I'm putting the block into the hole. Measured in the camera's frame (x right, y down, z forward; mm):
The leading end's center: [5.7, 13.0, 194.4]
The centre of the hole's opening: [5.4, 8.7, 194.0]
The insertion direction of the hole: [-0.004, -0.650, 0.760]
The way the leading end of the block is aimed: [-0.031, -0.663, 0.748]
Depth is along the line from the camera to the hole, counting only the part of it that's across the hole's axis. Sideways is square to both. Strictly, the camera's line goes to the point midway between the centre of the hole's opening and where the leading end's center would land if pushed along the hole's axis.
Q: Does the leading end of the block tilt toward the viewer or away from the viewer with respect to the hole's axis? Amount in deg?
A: toward, 1.1°
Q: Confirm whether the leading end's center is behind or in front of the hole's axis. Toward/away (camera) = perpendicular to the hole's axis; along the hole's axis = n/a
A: behind
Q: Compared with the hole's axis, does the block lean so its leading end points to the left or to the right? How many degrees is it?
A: left, 1.5°
